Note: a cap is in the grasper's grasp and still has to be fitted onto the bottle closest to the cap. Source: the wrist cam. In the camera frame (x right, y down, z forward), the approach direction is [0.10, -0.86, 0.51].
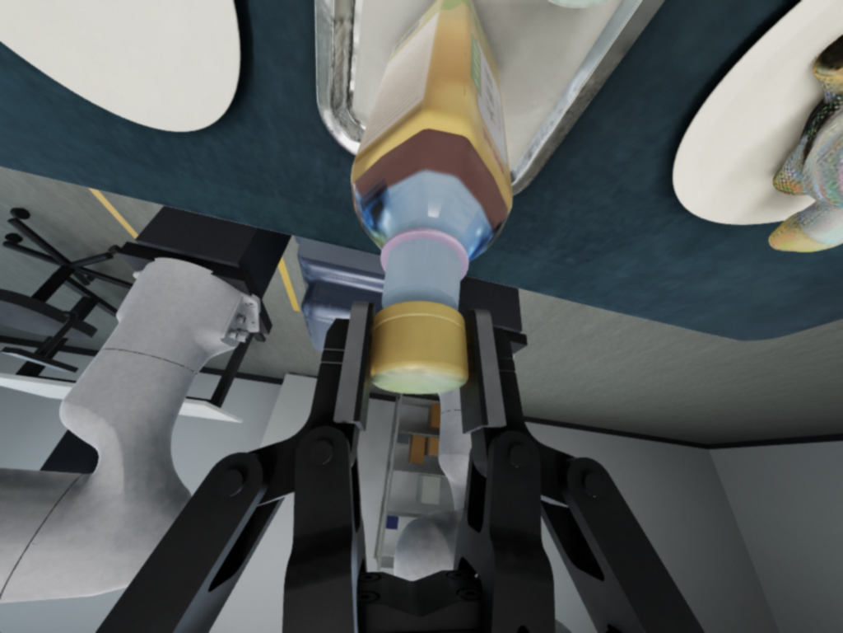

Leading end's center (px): (418, 324)
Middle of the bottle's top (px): (419, 308)
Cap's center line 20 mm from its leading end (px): (418, 379)
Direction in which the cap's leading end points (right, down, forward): [0.00, -0.87, 0.48]
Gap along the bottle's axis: 4.6 mm
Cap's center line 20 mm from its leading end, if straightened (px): (412, 379)
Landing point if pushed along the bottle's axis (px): (420, 313)

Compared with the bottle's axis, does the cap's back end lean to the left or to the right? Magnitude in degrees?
Right, 5.7°

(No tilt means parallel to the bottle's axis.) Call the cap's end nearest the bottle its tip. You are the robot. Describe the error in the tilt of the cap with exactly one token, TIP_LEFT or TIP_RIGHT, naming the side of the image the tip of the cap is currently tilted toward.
TIP_LEFT

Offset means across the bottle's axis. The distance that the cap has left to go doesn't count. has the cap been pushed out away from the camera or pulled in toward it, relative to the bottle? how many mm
pushed out away from the camera, 3.4 mm

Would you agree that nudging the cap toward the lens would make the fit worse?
No

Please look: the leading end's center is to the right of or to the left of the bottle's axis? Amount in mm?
Right, 0.4 mm
